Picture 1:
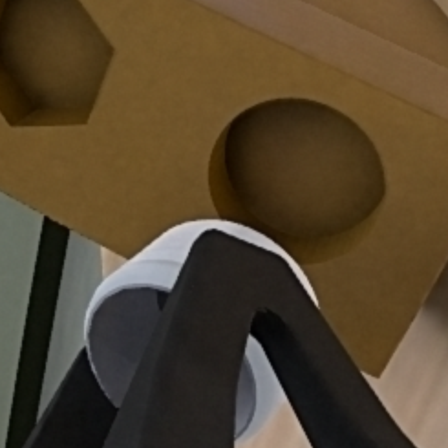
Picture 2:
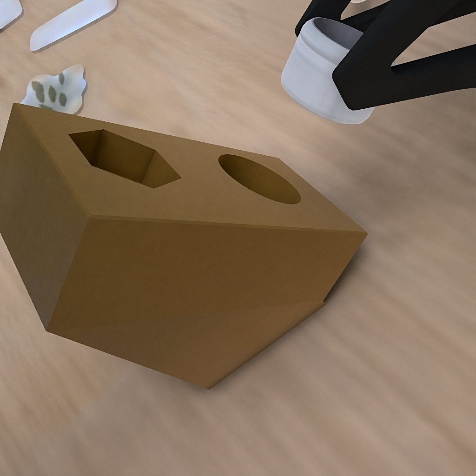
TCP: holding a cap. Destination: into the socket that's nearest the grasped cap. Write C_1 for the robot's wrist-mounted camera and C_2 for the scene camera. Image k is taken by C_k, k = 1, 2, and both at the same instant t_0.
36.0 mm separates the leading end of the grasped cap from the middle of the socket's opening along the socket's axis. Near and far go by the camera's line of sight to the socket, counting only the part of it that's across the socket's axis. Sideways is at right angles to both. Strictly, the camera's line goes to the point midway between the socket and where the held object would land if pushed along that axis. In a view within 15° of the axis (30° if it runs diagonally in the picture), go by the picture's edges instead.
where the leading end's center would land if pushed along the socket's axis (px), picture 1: (278, 218)
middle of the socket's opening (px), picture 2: (260, 178)
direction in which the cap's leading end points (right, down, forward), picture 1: [0.42, -0.18, 0.89]
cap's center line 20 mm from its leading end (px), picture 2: (351, 44)
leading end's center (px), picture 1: (234, 304)
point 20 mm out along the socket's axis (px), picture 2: (285, 131)
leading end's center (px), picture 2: (322, 100)
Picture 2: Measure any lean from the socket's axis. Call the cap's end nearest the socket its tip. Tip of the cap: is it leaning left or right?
Right.
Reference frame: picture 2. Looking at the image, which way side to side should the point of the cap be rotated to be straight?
Left
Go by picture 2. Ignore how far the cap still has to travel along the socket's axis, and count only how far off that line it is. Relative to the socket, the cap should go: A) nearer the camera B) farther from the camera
B
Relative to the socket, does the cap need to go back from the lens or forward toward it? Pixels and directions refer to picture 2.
Back from the lens, 5.3 mm.
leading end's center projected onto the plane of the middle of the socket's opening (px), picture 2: (273, 190)
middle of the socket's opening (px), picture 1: (295, 183)
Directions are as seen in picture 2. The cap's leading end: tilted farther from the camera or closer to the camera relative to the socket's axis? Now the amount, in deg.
farther, 13 degrees
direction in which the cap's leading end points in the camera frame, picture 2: [-0.35, 0.72, 0.61]
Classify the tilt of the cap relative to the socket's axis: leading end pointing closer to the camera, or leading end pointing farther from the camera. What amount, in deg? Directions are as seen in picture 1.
closer, 7 degrees
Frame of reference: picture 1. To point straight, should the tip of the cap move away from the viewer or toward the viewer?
away
